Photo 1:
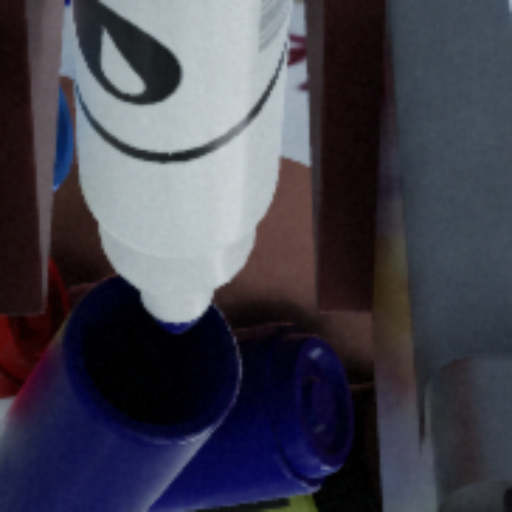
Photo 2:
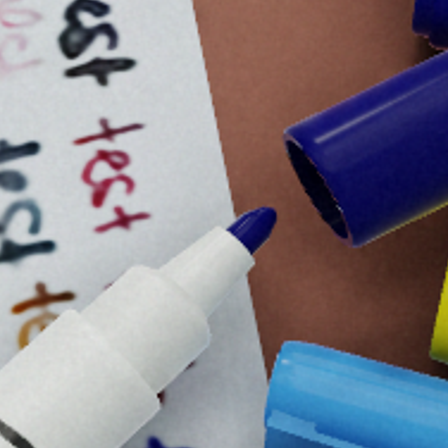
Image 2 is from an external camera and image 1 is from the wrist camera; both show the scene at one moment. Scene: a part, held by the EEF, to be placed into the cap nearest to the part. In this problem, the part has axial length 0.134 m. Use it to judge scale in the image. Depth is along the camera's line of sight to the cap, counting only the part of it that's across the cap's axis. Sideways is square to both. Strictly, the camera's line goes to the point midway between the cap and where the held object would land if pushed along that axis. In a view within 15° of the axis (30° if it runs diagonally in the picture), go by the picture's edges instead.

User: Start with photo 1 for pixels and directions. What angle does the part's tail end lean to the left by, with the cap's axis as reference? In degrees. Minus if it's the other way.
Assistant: +15.2
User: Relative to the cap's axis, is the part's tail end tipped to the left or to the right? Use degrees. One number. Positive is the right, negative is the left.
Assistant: -15.2
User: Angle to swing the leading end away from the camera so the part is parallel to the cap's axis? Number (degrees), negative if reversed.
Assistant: -10.3
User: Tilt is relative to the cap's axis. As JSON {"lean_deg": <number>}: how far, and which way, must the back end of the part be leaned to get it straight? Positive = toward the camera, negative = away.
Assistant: {"lean_deg": -10.3}
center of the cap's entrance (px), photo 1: (155, 352)
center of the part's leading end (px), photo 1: (176, 326)
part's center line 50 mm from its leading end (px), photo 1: (181, 10)
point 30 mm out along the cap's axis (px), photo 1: (273, 191)
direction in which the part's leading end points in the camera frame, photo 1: [0.00, 0.62, 0.79]
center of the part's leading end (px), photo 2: (275, 208)
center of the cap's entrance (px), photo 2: (316, 189)
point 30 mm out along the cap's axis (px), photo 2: (93, 297)
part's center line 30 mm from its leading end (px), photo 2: (95, 373)
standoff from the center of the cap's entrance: 5 mm
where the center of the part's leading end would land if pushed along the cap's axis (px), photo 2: (315, 188)
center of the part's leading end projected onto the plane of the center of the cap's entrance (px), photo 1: (156, 352)
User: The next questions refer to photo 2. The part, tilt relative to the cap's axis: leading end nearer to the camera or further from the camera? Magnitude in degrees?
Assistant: further, 8.8 degrees
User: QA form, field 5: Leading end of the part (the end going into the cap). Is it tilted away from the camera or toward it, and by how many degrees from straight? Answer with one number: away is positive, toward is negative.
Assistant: 8.8°
